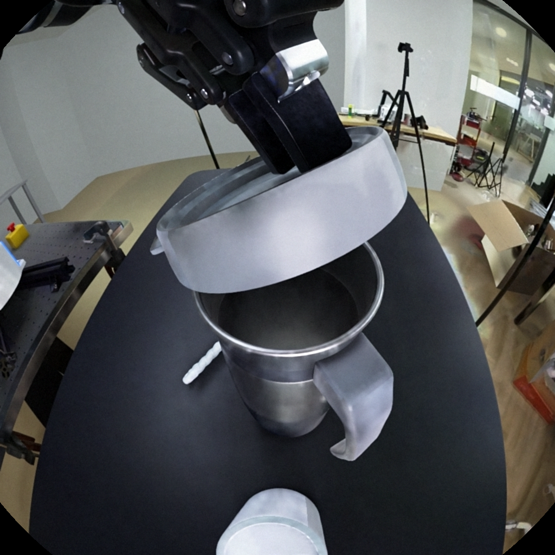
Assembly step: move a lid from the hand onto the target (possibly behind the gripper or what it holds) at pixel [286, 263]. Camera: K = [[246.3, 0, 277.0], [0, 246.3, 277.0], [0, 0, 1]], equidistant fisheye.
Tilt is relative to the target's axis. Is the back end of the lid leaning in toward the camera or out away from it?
away
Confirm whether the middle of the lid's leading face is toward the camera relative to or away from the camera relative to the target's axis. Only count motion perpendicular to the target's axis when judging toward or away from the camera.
away
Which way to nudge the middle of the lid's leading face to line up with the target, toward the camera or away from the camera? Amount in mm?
7.8 mm toward
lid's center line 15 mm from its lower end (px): (267, 176)
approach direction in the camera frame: [0.05, 0.67, 0.74]
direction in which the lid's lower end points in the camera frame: [0.39, 0.75, 0.53]
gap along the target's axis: 20.6 mm
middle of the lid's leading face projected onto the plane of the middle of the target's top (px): (284, 250)
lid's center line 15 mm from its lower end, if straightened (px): (281, 176)
